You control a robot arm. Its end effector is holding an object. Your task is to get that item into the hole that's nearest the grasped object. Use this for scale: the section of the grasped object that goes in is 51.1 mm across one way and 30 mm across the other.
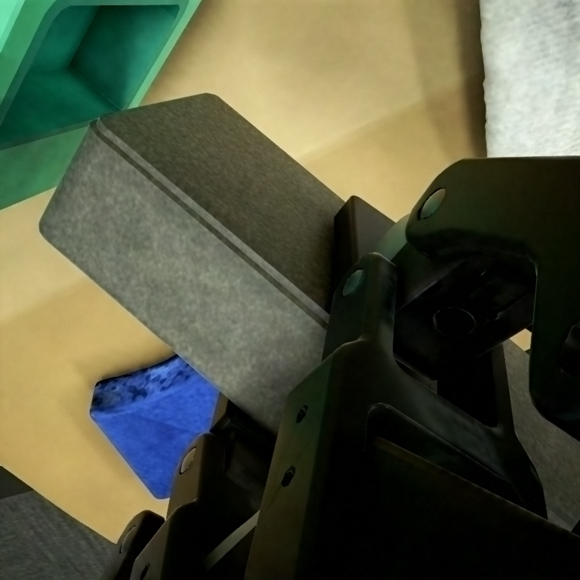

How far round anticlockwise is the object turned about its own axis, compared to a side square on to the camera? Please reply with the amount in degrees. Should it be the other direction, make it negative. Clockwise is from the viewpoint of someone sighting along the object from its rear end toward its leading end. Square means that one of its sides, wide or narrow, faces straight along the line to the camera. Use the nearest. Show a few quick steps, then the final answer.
Across its leading end, its midline runs from [99, 201] to [158, 97]
Square to the camera, that would run from [85, 203] to [170, 100]
So it's rolled about 28° anticlockwise
Answer: +28
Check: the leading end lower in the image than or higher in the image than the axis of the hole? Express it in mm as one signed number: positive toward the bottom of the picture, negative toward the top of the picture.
+9.8
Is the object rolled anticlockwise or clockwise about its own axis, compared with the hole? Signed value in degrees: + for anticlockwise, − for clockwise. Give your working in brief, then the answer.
Across its leading end, its midline runs from [99, 201] to [158, 97]
Matched to the hole, that would run from [99, 202] to [159, 97]
So it's rolled about 1° anticlockwise
Answer: +1
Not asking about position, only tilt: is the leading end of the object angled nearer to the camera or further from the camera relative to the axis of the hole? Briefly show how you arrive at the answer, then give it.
If it were straight, the object would be seen about 75° from end-on
It's seen about 71° from end-on
Its rear end leans 75 - 71 = 4° nearer to the camera, so its leading end points further from the camera
Answer: Further
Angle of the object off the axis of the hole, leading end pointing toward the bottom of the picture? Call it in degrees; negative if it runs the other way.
0
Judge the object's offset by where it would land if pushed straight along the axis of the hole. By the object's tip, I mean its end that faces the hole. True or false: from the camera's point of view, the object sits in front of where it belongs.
True
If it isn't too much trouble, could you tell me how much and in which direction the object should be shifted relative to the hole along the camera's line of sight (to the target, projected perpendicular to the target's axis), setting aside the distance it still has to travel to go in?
3.3 mm away from the camera
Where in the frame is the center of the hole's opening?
[97, 69]
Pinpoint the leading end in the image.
[127, 152]
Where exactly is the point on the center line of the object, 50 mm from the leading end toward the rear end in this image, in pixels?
[303, 297]
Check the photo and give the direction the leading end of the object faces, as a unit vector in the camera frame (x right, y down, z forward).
[-0.77, -0.64, 0.03]
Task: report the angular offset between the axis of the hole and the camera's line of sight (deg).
69°
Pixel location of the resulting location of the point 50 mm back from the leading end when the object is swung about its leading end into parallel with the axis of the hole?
[303, 296]
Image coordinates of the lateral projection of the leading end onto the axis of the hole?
[158, 119]
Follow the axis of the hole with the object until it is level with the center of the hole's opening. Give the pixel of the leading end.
[64, 100]
